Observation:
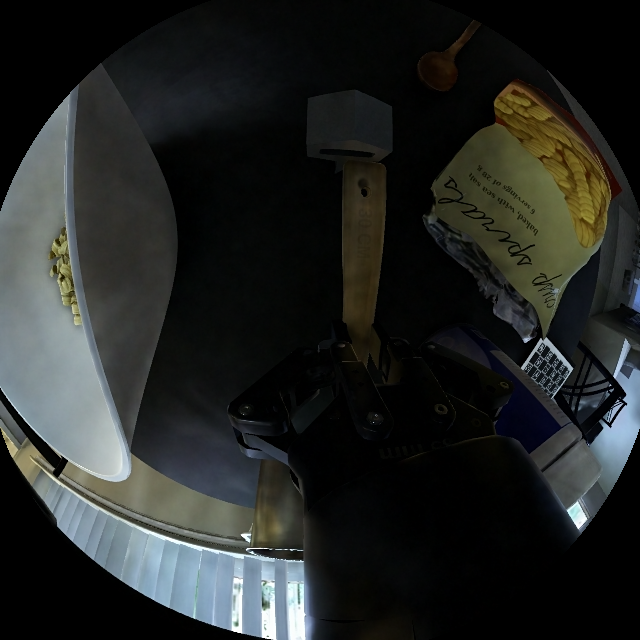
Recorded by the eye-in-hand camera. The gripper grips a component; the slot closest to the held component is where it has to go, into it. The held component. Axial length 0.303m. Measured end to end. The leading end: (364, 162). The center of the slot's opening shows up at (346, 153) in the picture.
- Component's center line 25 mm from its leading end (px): (363, 201)
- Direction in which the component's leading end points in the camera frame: [0.01, -0.90, -0.44]
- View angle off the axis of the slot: 74 deg
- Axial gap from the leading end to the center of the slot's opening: 1.0 mm
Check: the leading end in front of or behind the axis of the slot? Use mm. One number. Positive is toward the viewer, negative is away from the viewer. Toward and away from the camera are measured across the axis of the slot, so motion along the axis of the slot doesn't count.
-15.7
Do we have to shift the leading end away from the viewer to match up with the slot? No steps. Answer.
No
